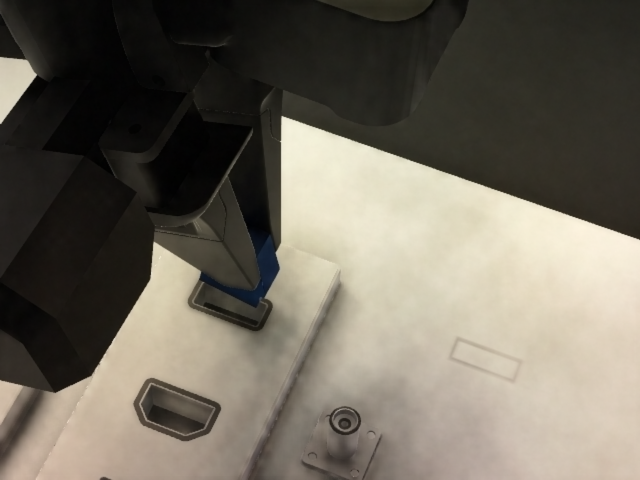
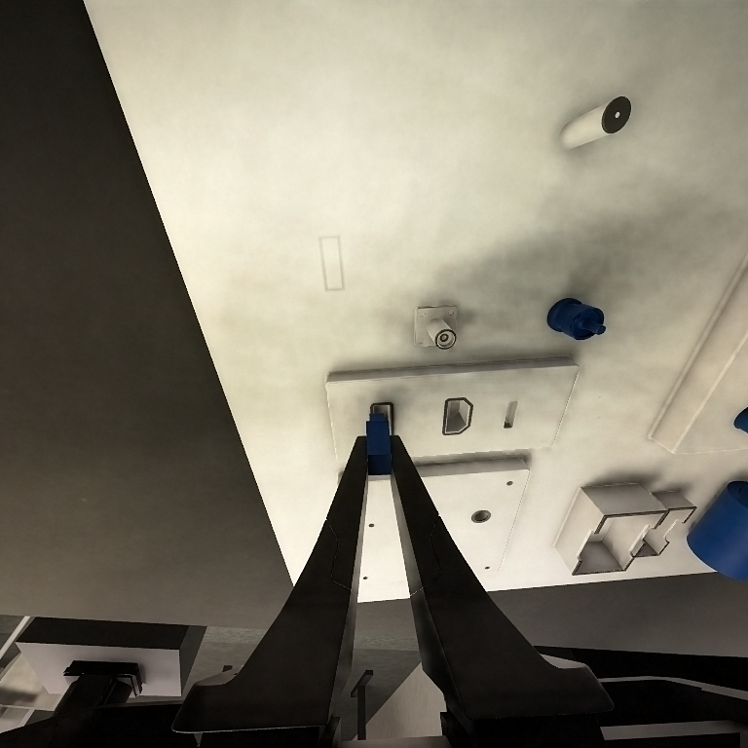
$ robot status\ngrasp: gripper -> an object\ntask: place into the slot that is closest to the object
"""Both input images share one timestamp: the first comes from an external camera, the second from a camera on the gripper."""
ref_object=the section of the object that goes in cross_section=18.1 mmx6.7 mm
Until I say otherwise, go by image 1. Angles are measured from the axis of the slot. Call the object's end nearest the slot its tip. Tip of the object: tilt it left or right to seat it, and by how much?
Right by 9°

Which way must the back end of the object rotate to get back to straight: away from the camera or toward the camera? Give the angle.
Away from the camera, 3°

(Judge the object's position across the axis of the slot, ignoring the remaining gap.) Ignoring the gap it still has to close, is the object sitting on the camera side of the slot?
No

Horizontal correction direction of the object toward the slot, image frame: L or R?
L

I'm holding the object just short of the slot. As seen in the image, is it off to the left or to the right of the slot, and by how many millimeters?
To the right, 0.7 mm

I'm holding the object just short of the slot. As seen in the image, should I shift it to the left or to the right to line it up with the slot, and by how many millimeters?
To the left, 0.7 mm

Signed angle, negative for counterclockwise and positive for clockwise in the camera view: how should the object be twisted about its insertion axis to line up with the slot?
-2°

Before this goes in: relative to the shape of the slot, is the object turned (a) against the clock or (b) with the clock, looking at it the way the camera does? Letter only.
b
